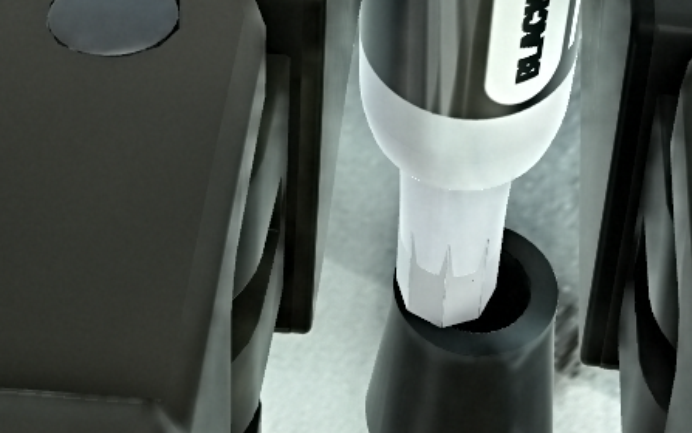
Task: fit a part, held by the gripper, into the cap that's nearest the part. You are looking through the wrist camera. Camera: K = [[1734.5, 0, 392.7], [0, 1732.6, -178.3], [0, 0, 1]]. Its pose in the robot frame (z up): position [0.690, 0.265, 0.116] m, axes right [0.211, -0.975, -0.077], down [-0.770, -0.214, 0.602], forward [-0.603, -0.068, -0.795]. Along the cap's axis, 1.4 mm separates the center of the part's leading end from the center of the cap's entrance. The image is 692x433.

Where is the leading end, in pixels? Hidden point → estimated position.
(445, 281)

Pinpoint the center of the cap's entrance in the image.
(476, 285)

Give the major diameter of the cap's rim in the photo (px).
110 px

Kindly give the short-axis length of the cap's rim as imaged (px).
89 px

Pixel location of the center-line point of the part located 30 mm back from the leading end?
(463, 91)

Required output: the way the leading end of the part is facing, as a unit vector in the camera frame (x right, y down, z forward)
[-0.02, 0.69, 0.72]

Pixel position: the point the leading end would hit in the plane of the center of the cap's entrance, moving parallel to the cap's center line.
(444, 291)

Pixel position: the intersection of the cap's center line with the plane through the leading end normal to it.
(477, 276)

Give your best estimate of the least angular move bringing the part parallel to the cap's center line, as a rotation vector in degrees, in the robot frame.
[-1, 9, -1]

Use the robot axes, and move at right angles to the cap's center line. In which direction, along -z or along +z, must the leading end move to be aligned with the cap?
-z

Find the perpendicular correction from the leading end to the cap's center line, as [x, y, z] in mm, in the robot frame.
[0.5, -2.8, -0.9]

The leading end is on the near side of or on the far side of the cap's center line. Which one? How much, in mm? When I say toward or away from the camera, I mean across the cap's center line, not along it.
Near side, 1.1 mm

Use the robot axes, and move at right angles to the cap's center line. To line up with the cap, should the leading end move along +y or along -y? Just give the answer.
-y

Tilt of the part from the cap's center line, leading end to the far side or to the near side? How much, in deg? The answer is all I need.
Far side, 9 degrees

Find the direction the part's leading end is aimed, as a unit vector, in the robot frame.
[-0.97, -0.17, -0.16]
